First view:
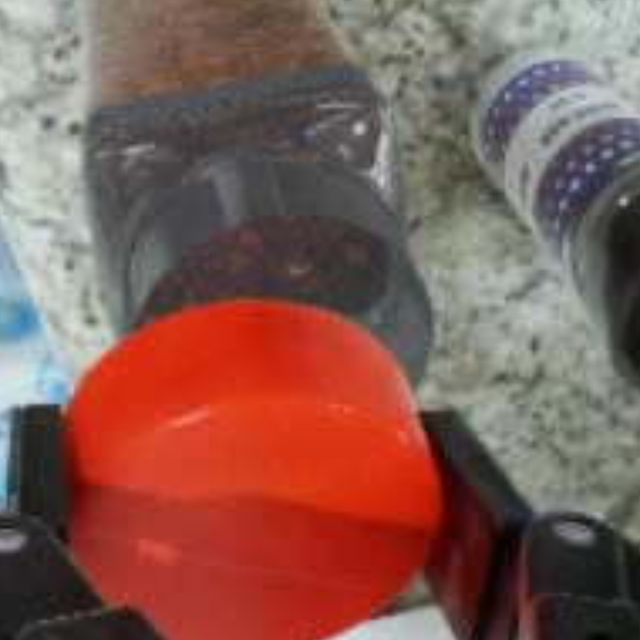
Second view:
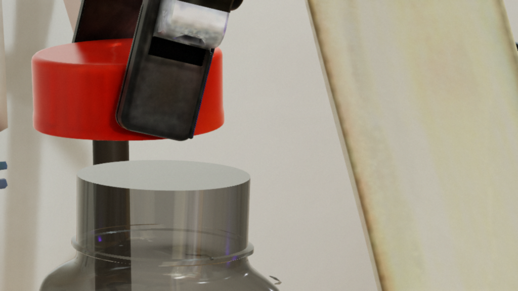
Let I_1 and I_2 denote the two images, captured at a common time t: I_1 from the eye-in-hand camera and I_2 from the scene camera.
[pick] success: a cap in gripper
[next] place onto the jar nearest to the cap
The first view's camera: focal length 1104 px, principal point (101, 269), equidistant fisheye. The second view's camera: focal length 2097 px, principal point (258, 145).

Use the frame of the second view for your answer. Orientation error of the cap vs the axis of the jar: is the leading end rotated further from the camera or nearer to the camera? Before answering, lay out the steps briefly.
If it were straight, the cap would be seen about 82° from end-on
It's seen about 80° from end-on
Its rear end leans 82 - 80 = 2° nearer to the camera, so its leading end points further from the camera
=> Further
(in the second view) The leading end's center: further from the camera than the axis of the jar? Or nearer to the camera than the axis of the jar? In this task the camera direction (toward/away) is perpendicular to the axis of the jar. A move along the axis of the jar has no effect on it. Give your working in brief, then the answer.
The second view: leading end at (129, 125), jar at (163, 174)
The first view: leading end at (236, 444), jar at (284, 355)
Let g be the gap along the axis, d the offset away from the second view's camera, and s the offset to the right in the second view
s ≈ -10.1 mm
In the second view it looks 13.9 mm out along the axis: 0.99 g + 0.17 d = 13.9
In the first view it looks -10.7 mm across the axis (right is positive): -0.79 d + 0.61 s = -10.7
Solving: g = 13.1 mm, d = 5.7 mm
=> Further
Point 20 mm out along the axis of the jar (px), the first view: (305, 433)
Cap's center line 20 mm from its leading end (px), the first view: (253, 540)
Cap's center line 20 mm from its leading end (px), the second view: (126, 58)
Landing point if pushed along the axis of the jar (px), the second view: (129, 170)
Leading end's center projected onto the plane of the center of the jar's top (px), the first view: (226, 393)
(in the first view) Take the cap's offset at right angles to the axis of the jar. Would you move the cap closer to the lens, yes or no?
Yes
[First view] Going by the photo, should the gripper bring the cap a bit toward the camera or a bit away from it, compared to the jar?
A bit toward the camera, 5.0 mm.
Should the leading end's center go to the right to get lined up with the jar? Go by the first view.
Yes
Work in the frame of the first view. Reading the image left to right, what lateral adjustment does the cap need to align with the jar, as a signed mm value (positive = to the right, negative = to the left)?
+10.5 mm
